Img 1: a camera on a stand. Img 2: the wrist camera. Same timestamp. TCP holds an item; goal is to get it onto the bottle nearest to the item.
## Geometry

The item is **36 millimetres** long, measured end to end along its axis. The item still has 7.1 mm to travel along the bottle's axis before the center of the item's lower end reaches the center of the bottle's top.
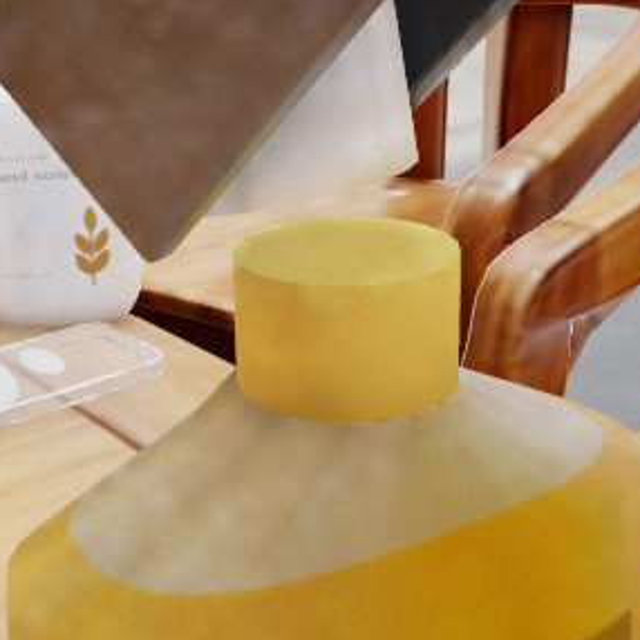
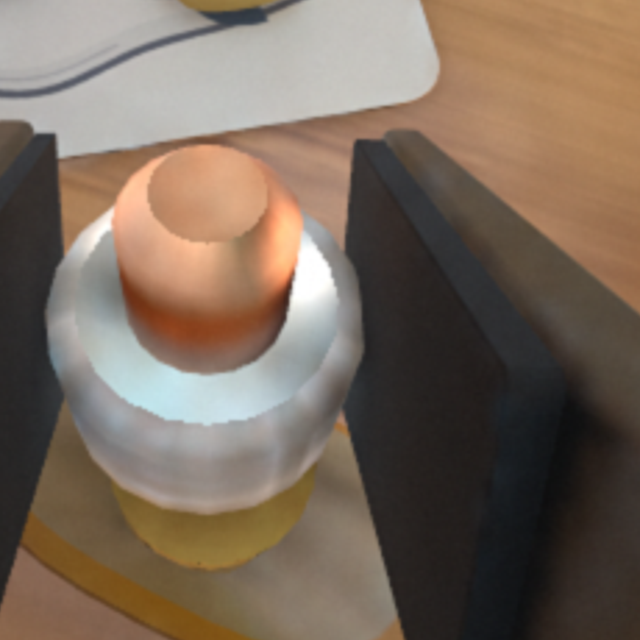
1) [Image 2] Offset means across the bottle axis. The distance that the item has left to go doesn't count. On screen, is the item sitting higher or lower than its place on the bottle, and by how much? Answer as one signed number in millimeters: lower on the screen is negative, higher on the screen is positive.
+8 mm
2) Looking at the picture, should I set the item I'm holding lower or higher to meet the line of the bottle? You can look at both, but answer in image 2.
lower
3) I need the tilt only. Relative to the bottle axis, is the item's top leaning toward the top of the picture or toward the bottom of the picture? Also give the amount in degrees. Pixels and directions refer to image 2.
up, 9.4°
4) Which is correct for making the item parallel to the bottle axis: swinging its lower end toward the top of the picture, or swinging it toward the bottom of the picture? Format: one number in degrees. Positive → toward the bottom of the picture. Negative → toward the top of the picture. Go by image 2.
-9.4
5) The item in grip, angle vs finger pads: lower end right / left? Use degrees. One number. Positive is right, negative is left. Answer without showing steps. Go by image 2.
+0.3
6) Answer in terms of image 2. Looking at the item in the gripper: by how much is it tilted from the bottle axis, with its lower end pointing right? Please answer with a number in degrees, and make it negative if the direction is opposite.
+1.0
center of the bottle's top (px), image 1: (345, 248)
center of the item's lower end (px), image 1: (280, 179)
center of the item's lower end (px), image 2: (206, 380)
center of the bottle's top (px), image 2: (213, 457)
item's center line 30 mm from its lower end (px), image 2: (207, 236)
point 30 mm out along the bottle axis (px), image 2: (222, 401)
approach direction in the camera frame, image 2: [-0.05, 0.30, 0.95]
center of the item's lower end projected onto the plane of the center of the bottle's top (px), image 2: (205, 395)
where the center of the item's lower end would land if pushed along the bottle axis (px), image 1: (281, 241)
